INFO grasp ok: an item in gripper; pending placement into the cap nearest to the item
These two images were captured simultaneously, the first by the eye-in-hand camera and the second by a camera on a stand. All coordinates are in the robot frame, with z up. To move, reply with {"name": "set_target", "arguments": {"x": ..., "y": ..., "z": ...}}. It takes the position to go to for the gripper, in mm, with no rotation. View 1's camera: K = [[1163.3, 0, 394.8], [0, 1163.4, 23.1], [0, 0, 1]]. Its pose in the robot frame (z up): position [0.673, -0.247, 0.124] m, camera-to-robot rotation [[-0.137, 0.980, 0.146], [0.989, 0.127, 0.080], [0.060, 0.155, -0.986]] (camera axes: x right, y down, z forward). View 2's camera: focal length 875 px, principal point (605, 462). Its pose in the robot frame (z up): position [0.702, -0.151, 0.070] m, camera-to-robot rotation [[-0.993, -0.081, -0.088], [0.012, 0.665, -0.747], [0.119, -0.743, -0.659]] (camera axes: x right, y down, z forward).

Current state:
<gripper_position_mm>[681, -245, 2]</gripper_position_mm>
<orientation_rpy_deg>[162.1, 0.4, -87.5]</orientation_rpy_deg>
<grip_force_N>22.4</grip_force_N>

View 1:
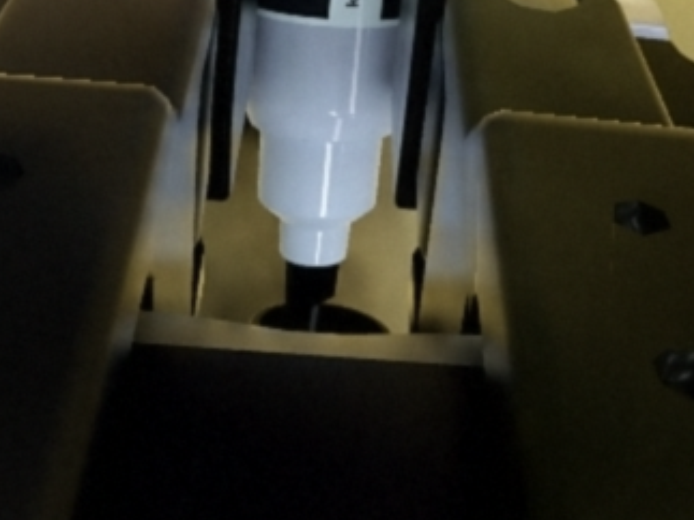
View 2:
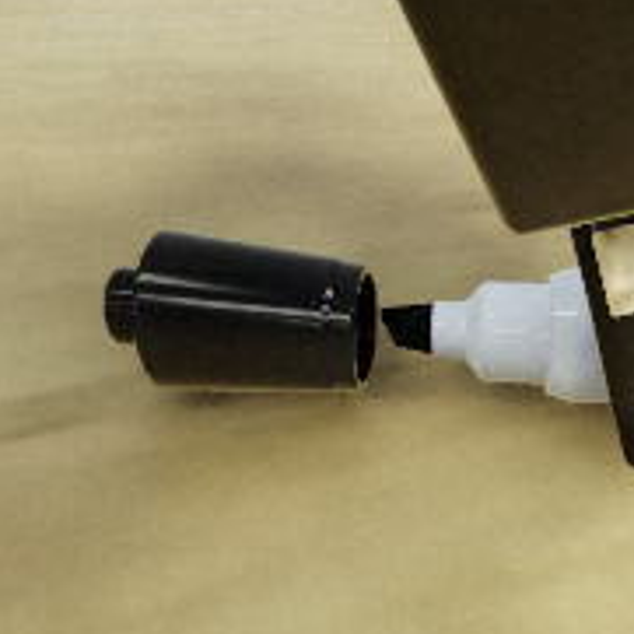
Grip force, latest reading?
22.4 N
